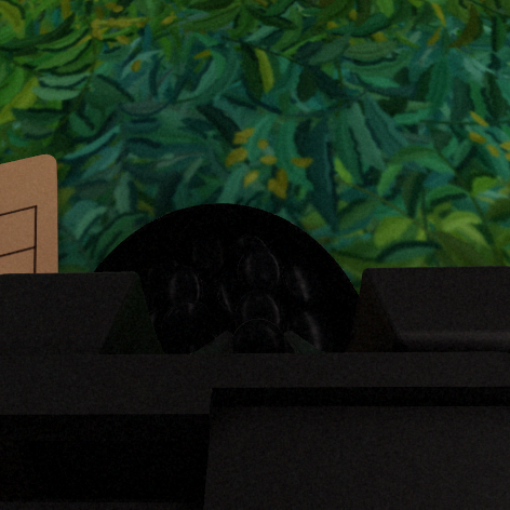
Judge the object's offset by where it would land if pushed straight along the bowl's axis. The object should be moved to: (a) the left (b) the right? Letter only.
a
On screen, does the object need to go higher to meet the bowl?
No
